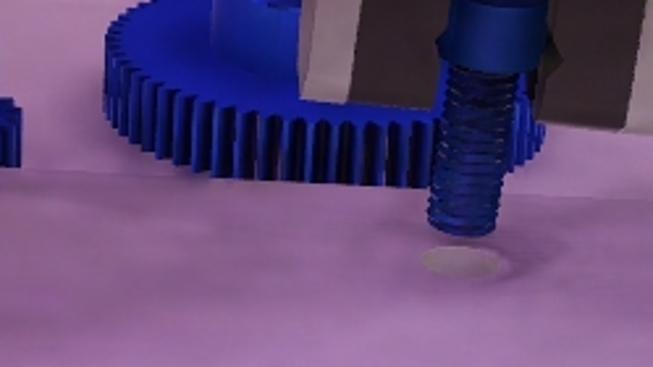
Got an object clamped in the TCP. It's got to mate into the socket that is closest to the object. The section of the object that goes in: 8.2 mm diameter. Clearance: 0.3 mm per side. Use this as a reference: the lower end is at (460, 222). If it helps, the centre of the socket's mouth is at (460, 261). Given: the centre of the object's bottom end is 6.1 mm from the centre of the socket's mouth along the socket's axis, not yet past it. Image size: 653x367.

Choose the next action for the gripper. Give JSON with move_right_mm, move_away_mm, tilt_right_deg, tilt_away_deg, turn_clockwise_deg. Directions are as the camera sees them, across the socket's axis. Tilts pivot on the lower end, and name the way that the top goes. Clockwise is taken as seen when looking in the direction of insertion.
{"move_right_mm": 0.4, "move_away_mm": 3.6, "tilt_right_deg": -3, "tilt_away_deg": 1, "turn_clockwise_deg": 0}
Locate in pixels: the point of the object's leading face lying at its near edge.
(459, 236)
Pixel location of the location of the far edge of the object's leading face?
(461, 209)
